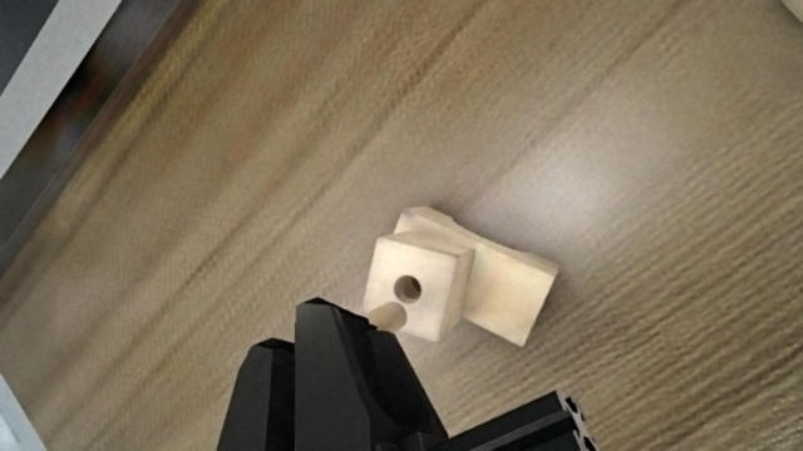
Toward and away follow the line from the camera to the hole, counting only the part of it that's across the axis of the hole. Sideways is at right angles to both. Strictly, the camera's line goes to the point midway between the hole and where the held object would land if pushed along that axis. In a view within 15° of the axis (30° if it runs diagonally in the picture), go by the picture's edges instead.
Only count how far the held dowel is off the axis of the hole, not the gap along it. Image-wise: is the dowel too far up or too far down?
Too far down
